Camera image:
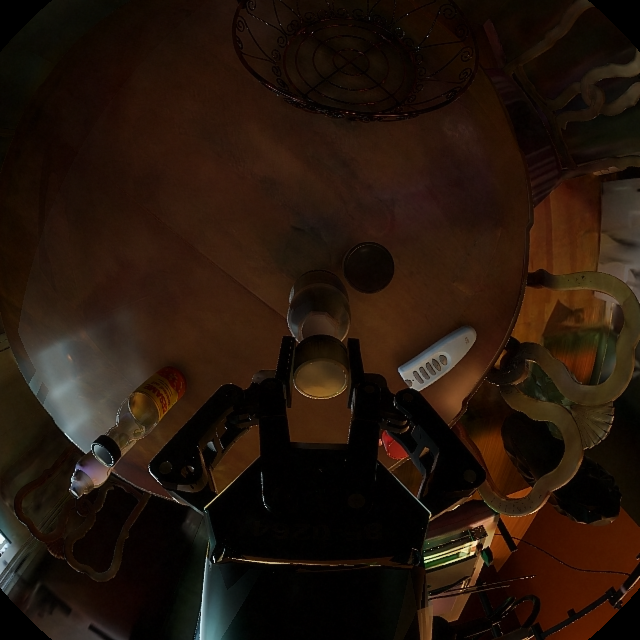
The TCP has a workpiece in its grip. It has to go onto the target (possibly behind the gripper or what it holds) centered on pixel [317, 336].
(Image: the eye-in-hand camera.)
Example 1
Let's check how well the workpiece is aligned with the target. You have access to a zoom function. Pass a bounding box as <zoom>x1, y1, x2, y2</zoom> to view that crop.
<zoom>280, 300, 380, 400</zoom>
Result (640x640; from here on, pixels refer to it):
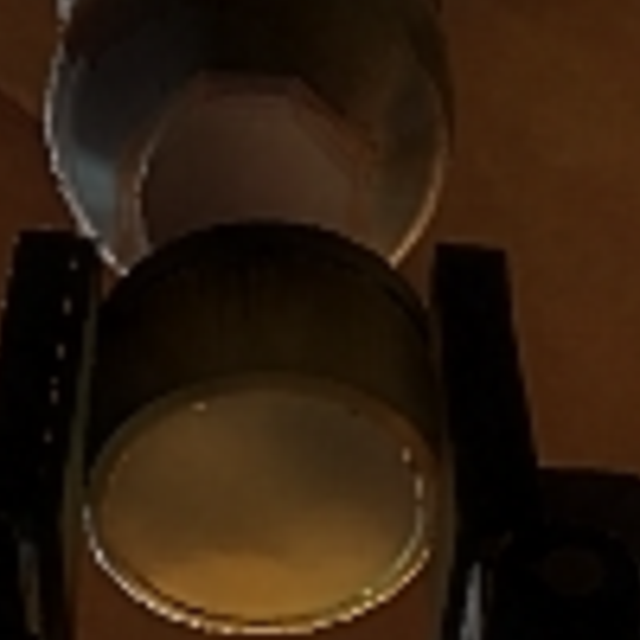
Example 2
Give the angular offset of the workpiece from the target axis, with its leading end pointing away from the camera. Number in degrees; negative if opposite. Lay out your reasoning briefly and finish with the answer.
Leading end at [261, 364]
20 mm back along its center line: [263, 512]
If it were straight, that would be at [261, 449]
The difference has a component of 68.3 px farther from the camera
At about 10.58 px/mm, that's 68.3 / 10.58 = 6.5 mm
Its rear end leans asin(6.5 / 20) = 19° that way, so its leading end points closer to the camera
Answer: -19
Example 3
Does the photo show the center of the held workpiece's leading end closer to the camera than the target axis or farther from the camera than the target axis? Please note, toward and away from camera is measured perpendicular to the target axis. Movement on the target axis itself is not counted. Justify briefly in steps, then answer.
Leading end at [261, 364], target at [241, 233]
Gap along the axis ≈ 17.5 mm
Pushed straight on, it lands at [260, 302]
Its miss has a component of 68.9 px farther from the camera
Scale that way ≈ 9.21 px/mm
Offset = 68.9 / 9.21 = 7.5 mm
Answer: Farther
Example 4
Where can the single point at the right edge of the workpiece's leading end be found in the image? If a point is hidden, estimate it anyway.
[438, 363]
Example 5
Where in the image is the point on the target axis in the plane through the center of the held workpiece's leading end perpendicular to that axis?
[239, 289]
